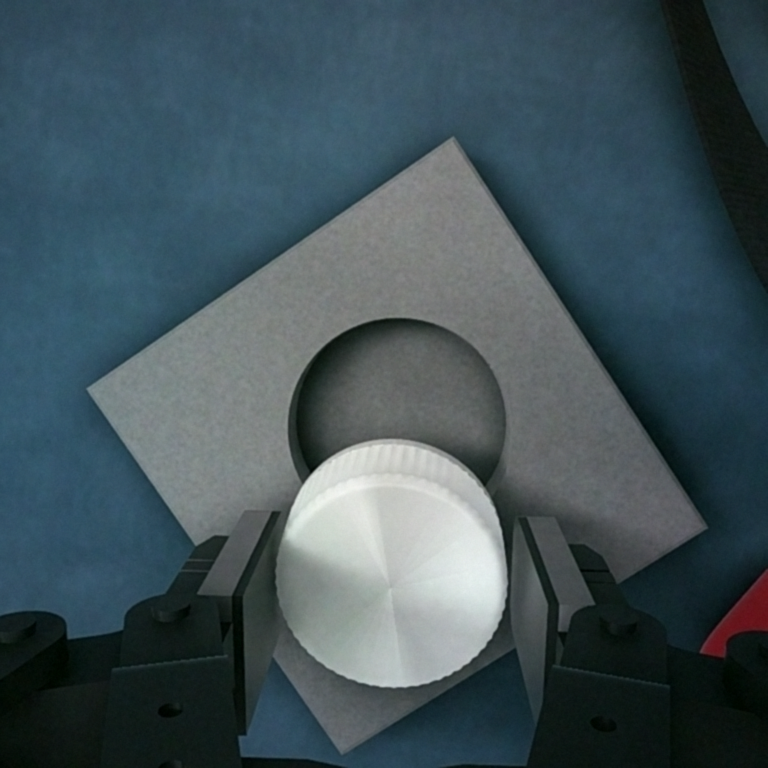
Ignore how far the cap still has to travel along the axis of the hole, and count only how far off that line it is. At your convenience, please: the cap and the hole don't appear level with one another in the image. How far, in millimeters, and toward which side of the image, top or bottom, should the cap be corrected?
Toward the top, 20.2 mm
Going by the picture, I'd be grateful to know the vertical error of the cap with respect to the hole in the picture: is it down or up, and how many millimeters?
Down, 20.2 mm
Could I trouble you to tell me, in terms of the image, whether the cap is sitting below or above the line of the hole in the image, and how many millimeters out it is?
Below, 20.2 mm
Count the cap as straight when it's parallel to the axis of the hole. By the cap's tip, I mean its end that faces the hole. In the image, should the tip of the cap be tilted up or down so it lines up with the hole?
down
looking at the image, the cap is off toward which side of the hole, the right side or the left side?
the left side
